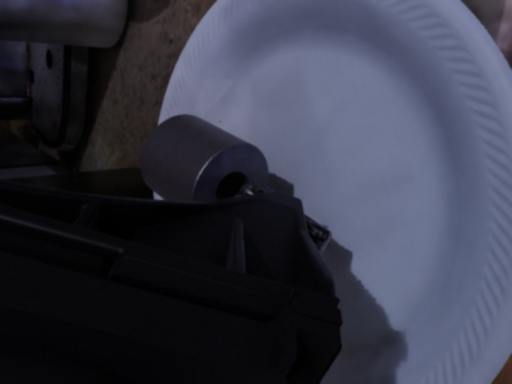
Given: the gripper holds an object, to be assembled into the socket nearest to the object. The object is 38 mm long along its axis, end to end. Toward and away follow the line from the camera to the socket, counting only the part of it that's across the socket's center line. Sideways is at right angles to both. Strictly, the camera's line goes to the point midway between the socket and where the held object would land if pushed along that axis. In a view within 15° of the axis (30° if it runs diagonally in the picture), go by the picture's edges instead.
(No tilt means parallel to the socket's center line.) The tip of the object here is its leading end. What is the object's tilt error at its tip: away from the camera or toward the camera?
The tip is off by 23° toward the camera.
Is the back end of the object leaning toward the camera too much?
No
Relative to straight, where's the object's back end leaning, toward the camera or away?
It's leaning away from the camera.
